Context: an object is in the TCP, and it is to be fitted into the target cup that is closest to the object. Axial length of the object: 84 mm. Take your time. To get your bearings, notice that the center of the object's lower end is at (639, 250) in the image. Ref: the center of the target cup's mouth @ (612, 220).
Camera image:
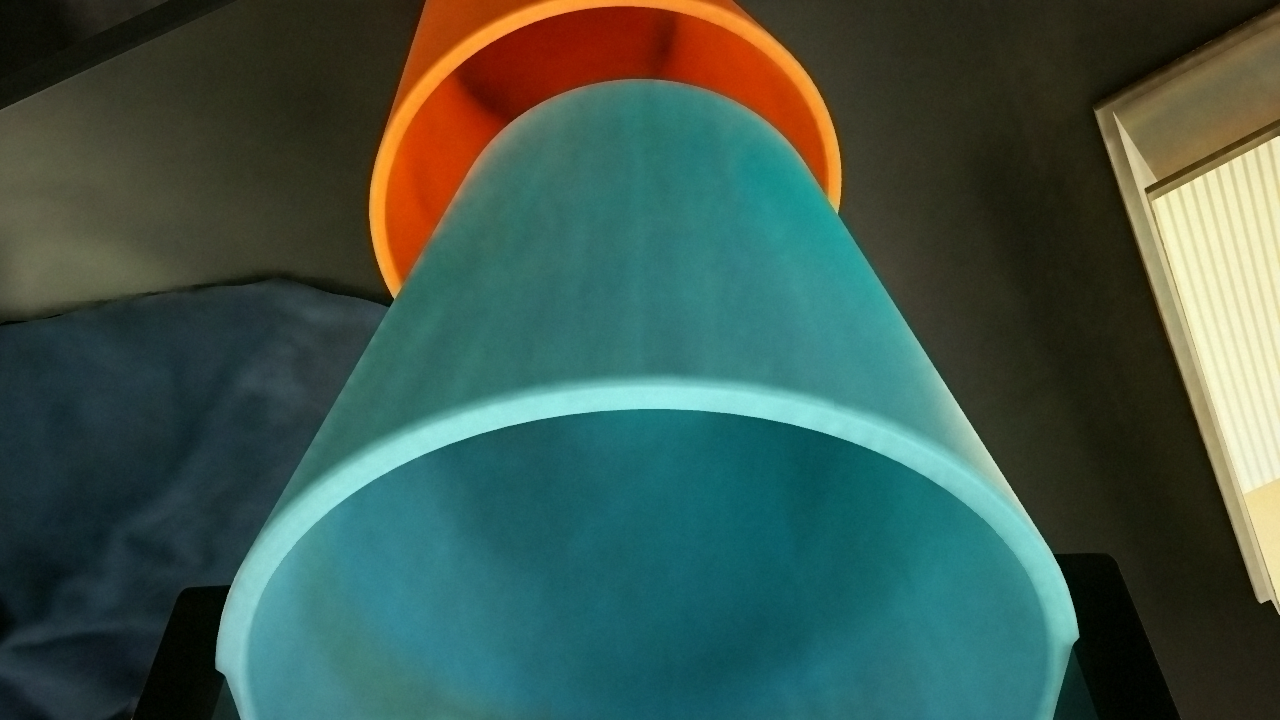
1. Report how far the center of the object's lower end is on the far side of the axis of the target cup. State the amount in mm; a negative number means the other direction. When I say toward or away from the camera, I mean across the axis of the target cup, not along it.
-7.3

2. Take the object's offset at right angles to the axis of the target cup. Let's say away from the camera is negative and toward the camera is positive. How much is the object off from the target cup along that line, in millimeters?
+7.3 mm

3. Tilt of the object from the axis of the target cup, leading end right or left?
Right

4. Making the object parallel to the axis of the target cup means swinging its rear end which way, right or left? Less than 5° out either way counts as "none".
Right

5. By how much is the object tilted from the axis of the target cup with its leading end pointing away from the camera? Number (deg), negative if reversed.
+5

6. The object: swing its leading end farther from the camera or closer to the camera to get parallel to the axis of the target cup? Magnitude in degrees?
5° closer

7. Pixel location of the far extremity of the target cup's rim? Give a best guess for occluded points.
(657, 381)

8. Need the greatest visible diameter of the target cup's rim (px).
447

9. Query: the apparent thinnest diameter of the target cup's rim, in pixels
376

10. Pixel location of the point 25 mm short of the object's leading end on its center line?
(640, 348)

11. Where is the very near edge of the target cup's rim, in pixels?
(555, 15)

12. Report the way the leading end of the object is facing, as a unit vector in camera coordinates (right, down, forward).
[-0.01, -0.59, 0.81]

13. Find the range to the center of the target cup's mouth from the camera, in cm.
20.0 cm

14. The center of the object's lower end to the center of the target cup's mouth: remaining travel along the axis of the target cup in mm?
20.6 mm

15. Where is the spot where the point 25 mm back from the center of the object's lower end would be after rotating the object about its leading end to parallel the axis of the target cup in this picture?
(669, 355)

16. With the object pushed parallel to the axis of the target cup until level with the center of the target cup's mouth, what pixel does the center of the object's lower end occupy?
(618, 179)

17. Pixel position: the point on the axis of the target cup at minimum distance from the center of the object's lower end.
(632, 293)
